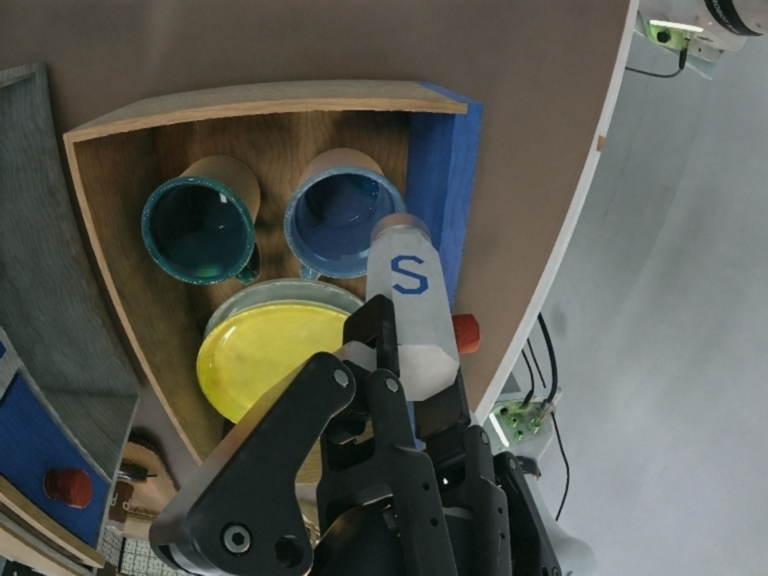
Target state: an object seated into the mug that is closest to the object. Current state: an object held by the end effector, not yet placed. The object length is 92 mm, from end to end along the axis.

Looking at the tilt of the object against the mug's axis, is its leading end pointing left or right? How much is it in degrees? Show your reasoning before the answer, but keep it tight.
Leading end at (400, 236)
50 mm back along its center line: (405, 298)
If it were straight, that would be at (420, 290)
The difference has a component of 16.3 px left
At about 2.29 px/mm, that's 16.3 / 2.29 = 7.1 mm
Its rear end leans asin(7.1 / 50) = 8° that way, so its leading end points right
Final answer: 8° right

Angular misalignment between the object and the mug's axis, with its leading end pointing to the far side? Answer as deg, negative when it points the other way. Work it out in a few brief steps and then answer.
If it were straight, the object would be seen about 30° from end-on
It's seen about 33° from end-on
Its rear end leans 33 - 30 = 3° to the far side, so its leading end points to the near side
Final answer: -3

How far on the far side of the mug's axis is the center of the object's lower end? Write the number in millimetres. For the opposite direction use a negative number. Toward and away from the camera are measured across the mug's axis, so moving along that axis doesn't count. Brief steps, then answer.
Leading end at (400, 236), mug at (346, 227)
Gap along the axis ≈ 31.3 mm
Pushed straight in, it lands at (391, 213)
Its miss has a component of 3.0 px to the near side
Scale that way ≈ 1.46 px/mm
Offset = 3.0 / 1.46 = 2.1 mm
Final answer: -2.1
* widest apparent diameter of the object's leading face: 57 px
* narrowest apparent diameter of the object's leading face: 48 px
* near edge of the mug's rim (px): (332, 175)
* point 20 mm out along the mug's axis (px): (348, 242)
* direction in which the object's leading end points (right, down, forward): [-0.01, -0.64, 0.76]
